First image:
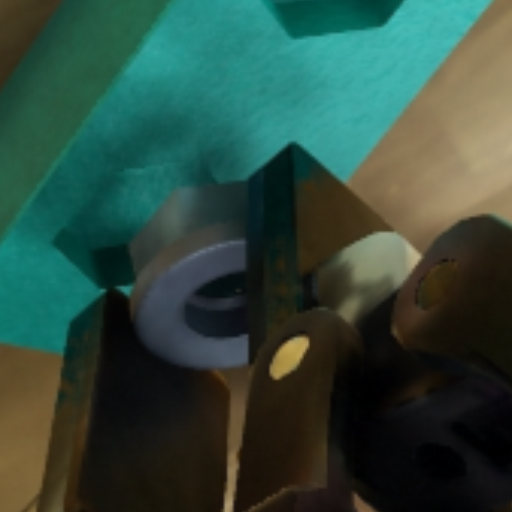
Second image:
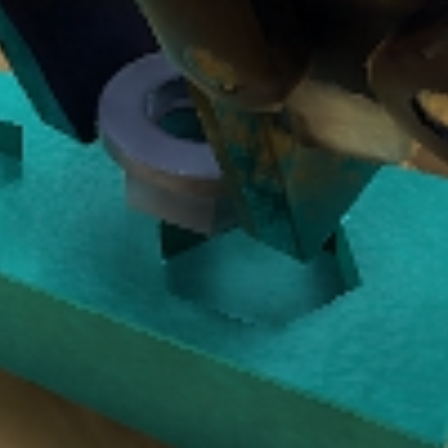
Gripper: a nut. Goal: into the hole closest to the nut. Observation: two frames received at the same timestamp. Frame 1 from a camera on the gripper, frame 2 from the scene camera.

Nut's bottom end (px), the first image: (211, 232)
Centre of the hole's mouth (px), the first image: (147, 226)
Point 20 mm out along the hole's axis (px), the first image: (190, 346)
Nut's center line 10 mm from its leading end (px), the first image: (229, 295)
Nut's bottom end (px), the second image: (199, 176)
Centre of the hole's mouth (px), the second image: (255, 253)
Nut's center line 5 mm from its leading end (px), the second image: (199, 148)
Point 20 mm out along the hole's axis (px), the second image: (253, 126)
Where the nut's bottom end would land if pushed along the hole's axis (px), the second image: (201, 222)
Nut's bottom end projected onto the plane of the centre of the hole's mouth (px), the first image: (194, 188)

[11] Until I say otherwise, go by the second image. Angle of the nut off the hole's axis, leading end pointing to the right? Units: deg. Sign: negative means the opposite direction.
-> -2

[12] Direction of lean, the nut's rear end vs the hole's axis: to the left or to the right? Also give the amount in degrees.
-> Right, 2°

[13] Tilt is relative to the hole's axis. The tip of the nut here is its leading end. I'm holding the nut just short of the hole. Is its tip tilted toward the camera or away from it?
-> Away from the camera.

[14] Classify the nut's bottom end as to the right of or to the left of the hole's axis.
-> Left

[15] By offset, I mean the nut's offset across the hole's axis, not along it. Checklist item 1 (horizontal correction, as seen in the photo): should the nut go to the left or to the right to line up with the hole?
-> Right

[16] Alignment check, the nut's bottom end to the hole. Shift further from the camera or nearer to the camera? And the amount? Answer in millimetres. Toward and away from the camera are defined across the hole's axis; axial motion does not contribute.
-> Nearer, 5.2 mm

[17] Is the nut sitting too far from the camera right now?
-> Yes

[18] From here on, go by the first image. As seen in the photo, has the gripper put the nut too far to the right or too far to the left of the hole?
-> It has put it too far to the right.
